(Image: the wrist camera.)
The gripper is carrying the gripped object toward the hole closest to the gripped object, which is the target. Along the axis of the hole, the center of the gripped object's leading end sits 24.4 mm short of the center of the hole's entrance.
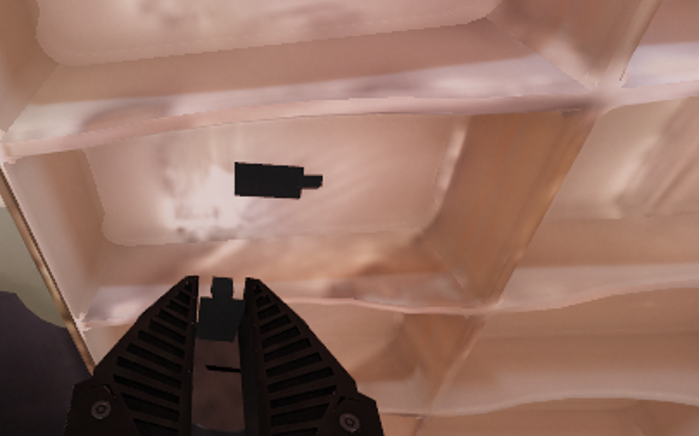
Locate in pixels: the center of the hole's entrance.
(223, 369)
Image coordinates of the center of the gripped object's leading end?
(214, 340)
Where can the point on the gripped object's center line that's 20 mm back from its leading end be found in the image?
(219, 315)
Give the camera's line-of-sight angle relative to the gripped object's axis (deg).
25°
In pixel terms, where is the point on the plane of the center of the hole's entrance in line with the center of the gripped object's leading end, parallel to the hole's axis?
(210, 375)
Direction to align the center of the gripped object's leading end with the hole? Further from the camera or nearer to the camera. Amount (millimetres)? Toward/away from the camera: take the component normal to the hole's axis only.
Further, 4.1 mm
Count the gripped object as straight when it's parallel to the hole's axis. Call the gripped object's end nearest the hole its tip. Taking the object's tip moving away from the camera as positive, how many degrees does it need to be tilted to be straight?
-10°
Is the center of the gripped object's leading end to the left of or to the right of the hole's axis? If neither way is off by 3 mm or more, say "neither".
Left
